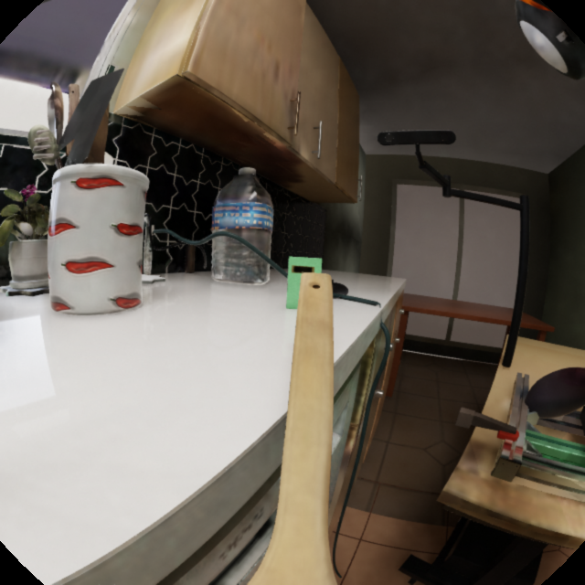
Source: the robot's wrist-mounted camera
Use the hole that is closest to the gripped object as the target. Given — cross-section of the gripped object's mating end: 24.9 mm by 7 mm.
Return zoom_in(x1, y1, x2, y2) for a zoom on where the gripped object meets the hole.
zoom_in(250, 240, 370, 360)
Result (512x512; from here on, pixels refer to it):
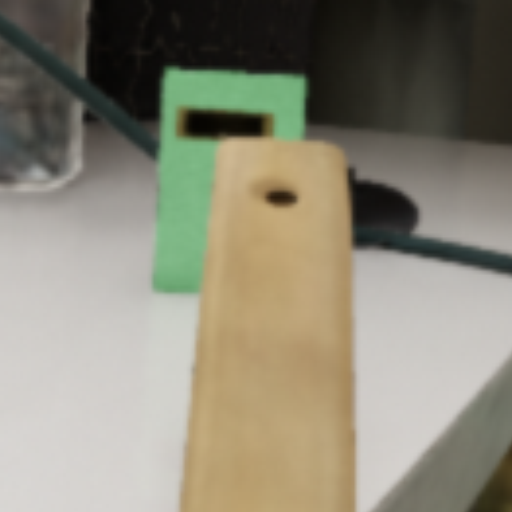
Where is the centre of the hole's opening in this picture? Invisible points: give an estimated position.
(225, 125)
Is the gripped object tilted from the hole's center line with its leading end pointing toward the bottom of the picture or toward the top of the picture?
up
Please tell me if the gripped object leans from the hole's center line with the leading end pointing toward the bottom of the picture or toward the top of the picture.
up
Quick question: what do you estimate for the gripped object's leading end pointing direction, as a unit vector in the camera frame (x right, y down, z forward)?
[0.09, -0.55, 0.83]
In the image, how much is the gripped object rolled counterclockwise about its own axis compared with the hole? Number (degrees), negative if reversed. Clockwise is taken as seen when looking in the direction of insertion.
+3
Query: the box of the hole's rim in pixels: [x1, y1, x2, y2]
[184, 109, 265, 140]
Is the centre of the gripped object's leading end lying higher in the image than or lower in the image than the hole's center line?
higher
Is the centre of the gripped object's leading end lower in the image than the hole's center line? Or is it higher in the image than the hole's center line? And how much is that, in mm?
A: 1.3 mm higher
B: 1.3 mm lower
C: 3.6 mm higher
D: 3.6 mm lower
C
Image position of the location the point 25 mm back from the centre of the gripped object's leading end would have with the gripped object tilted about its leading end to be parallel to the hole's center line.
(297, 163)
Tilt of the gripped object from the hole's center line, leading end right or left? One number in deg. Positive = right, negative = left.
+7
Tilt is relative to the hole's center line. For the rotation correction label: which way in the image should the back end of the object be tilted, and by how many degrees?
Right, 7°
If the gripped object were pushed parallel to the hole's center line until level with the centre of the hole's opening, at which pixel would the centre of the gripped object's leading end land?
(225, 114)
